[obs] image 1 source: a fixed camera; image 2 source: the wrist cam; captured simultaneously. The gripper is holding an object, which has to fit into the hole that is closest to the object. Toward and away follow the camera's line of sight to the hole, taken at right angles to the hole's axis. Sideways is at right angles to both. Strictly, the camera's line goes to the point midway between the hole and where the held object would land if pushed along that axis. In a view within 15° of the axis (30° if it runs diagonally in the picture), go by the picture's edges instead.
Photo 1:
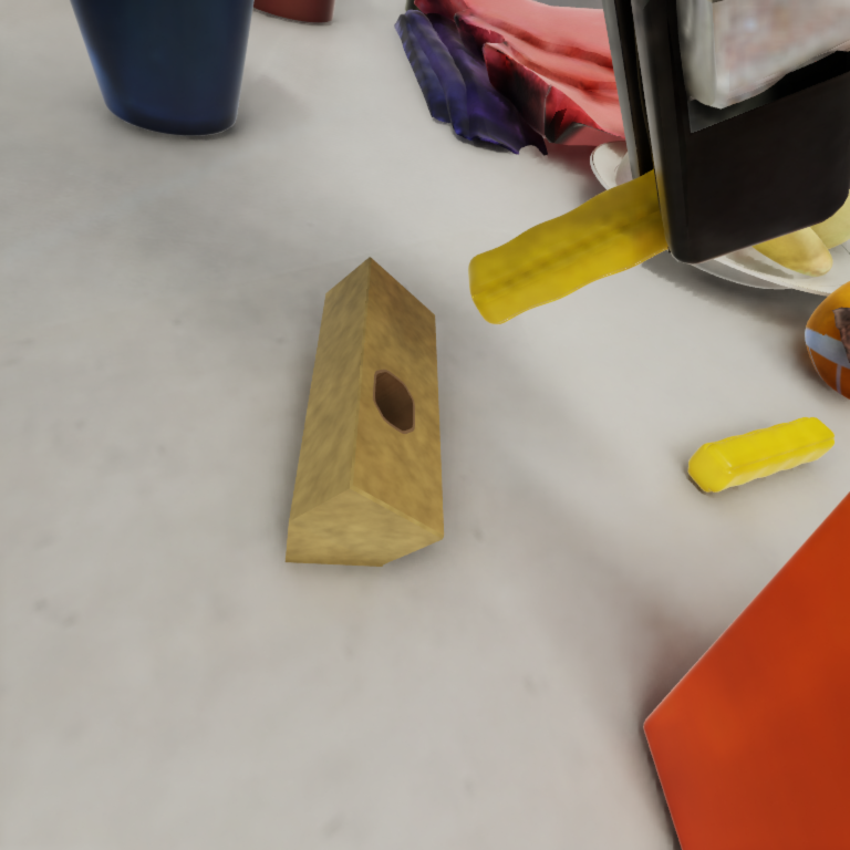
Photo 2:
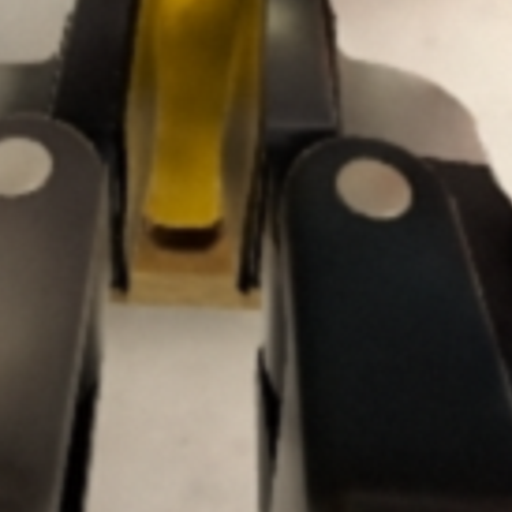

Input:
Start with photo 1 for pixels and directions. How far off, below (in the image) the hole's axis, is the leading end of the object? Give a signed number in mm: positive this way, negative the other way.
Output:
-8.3

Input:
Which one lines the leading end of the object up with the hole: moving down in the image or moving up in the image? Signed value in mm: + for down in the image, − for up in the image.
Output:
8.3

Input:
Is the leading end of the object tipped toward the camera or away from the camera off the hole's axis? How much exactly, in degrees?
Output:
toward, 6°

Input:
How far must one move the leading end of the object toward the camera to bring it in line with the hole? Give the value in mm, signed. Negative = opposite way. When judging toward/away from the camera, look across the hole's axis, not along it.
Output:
-5.4

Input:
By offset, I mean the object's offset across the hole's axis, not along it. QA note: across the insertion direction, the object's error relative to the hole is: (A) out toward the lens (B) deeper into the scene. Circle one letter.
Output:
A

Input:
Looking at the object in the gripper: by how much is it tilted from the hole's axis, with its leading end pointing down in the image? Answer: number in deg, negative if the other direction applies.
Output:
-9
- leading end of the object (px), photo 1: [476, 295]
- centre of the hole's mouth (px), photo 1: [394, 400]
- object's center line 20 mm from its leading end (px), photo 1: [585, 244]
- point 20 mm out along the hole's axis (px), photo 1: [467, 355]
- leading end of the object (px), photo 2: [184, 201]
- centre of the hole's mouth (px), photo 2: [185, 216]
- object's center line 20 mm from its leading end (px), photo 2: [190, 112]
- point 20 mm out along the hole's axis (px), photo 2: [188, 167]
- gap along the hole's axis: 29.8 mm
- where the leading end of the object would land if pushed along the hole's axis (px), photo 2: [180, 273]
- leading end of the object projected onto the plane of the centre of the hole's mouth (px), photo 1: [361, 375]
